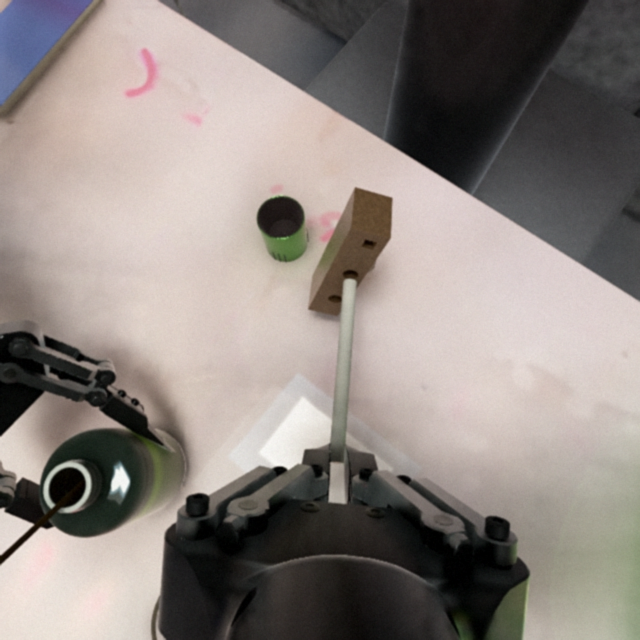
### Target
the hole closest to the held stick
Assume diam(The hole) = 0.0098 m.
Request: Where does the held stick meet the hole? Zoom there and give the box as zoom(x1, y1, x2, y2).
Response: zoom(310, 250, 410, 350)
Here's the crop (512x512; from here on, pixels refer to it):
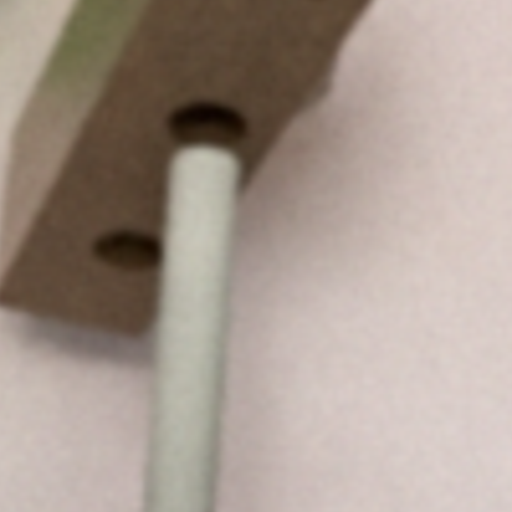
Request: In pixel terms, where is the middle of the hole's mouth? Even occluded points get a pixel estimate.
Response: x=207, y=126
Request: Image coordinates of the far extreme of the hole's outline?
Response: x=205, y=149
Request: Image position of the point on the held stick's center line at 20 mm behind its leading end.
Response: x=193, y=317
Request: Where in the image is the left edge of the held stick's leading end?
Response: x=171, y=159
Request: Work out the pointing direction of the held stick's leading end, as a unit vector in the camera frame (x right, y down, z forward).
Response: [0.09, -0.92, 0.39]
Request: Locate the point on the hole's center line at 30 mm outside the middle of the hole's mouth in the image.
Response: x=187, y=346
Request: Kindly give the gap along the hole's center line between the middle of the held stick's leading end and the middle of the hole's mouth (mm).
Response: 7
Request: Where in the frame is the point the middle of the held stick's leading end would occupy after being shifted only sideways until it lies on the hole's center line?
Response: x=203, y=175
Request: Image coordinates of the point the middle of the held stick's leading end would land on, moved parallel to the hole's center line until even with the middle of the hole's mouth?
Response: x=210, y=112
